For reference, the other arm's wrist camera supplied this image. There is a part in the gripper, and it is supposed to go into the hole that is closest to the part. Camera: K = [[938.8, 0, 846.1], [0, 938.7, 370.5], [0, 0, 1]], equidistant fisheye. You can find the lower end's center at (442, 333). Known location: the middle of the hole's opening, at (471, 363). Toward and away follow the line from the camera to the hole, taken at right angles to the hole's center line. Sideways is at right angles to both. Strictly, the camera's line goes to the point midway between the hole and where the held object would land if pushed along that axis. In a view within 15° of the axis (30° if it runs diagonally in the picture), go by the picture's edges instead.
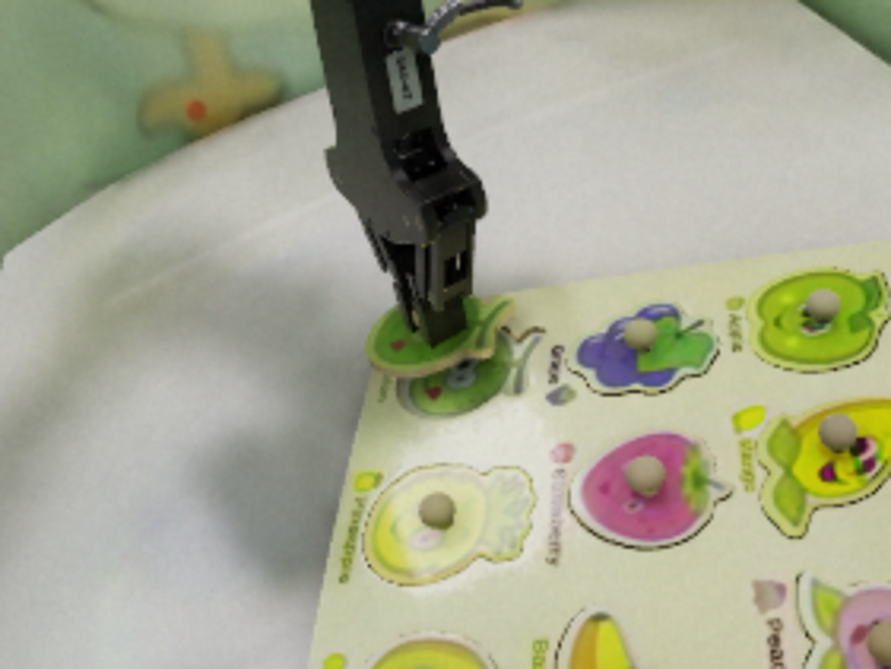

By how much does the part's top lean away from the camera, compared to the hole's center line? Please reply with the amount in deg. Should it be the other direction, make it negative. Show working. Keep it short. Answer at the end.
If it were straight, the part would be seen about 52° from end-on
It's seen about 58° from end-on
Its top leans 58 - 52 = 6° farther from the camera, so its lower end points closer to the camera
So: 6

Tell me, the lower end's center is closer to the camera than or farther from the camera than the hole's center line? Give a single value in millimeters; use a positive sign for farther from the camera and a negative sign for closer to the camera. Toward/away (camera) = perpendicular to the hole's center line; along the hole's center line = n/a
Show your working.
Lower end at (442, 333), hole at (471, 363)
Gap along the axis ≈ 5.9 mm
Pushed straight in, it lands at (447, 343)
Its miss has a component of 28.1 px farther from the camera
Scale that way ≈ 1.59 px/mm
Offset = 28.1 / 1.59 = 17.7 mm
So: 17.7

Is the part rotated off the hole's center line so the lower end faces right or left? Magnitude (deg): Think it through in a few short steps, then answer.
Lower end at (442, 333)
10 mm back along its center line: (436, 312)
If it were straight, that would be at (434, 314)
The difference has a component of 2.4 px right
At about 2.5 px/mm, that's 2.4 / 2.5 = 1.0 mm
Its top leans asin(1.0 / 10) = 6° that way, so its lower end points left
So: left, 6°

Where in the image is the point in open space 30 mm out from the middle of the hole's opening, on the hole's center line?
(447, 306)

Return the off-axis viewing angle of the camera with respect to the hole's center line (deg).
50°
